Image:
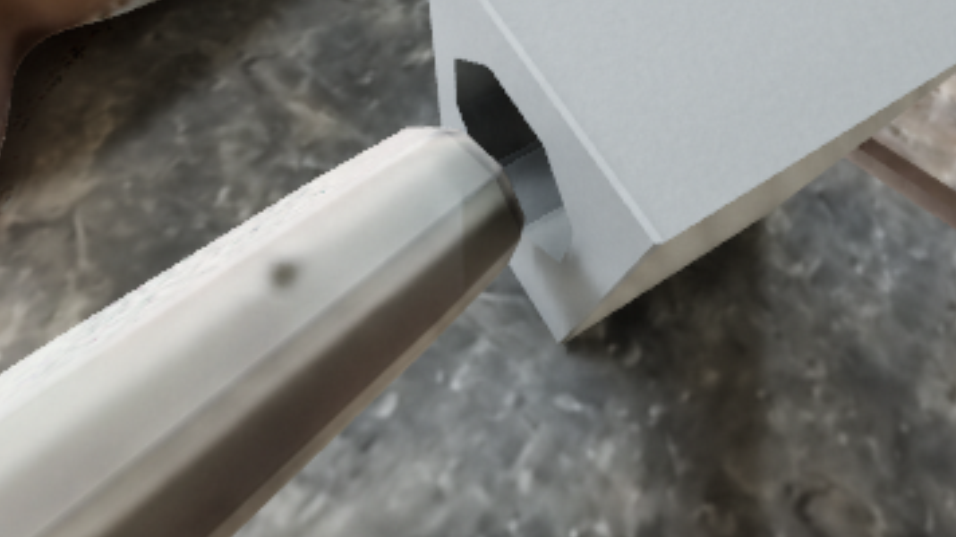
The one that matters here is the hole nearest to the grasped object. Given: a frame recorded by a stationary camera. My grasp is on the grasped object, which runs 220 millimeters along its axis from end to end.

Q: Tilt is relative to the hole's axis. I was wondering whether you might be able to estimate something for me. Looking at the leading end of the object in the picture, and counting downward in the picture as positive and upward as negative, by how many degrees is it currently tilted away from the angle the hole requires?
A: -9.0°
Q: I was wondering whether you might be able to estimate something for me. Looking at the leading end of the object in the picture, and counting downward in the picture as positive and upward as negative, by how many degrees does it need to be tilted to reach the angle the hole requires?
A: +9.0°
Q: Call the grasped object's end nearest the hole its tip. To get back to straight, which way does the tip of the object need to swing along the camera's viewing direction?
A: Toward the camera
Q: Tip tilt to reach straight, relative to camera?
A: 15.9° toward the camera.
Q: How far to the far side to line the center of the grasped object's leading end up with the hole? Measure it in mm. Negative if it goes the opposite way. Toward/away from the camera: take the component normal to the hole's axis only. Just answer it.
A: -1.8
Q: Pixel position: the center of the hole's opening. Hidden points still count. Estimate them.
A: x=507, y=161
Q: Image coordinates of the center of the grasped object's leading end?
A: x=475, y=183
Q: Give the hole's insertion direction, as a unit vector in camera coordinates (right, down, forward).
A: [0.85, -0.46, 0.25]
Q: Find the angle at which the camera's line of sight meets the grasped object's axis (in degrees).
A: 62.4°
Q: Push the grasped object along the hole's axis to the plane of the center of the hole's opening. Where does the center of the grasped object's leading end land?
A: x=506, y=167
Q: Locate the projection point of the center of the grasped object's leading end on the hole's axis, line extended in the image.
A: x=476, y=178
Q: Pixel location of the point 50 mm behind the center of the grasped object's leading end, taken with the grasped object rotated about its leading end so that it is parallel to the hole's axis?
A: x=111, y=374
